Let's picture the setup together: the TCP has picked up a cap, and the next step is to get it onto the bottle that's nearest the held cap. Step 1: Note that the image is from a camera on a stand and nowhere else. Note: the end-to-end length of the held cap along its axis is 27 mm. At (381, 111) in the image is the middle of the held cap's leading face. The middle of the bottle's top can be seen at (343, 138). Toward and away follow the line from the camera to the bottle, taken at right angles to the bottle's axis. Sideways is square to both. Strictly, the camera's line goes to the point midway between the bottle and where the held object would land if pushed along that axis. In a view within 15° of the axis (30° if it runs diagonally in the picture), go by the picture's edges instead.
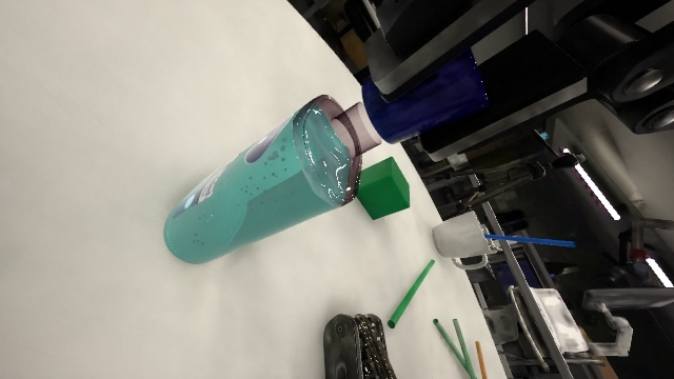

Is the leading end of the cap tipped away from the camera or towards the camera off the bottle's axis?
away
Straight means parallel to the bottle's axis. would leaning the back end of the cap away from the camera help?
yes
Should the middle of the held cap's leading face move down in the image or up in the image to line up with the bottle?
down
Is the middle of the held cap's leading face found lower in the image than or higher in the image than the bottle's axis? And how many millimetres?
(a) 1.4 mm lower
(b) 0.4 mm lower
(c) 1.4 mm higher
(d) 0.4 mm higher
c
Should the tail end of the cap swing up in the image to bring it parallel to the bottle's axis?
yes
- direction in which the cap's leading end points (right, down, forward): [-0.76, 0.26, 0.60]
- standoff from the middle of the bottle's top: 14.8 mm
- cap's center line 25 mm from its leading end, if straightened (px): (464, 62)
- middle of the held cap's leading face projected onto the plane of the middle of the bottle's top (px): (343, 134)
